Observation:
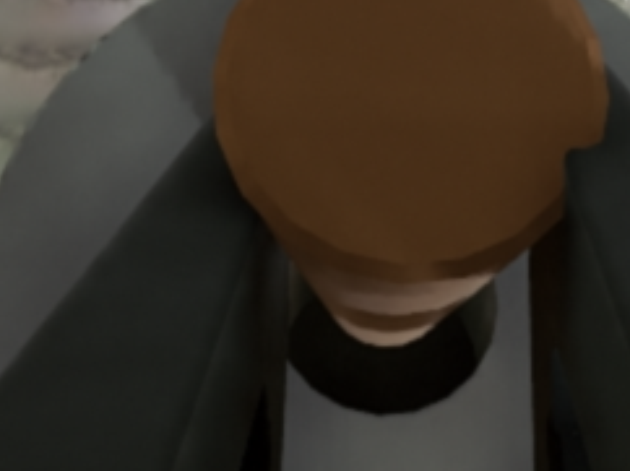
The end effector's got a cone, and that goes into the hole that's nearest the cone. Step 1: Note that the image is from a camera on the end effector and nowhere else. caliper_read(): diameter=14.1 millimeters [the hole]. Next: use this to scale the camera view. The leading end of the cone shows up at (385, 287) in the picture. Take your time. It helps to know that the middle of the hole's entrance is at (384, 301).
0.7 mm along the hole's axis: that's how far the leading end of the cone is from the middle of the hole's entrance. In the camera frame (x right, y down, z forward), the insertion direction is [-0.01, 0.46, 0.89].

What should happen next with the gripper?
Tilt the cone's back end 3.4° away from the camera, pivoting on its leading end. Then push it straight in.
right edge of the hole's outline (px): (498, 313)
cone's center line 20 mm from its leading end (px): (395, 203)
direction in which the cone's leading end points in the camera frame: [-0.01, 0.41, 0.91]
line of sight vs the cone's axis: 12.8°
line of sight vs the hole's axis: 15.7°
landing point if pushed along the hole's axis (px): (385, 291)
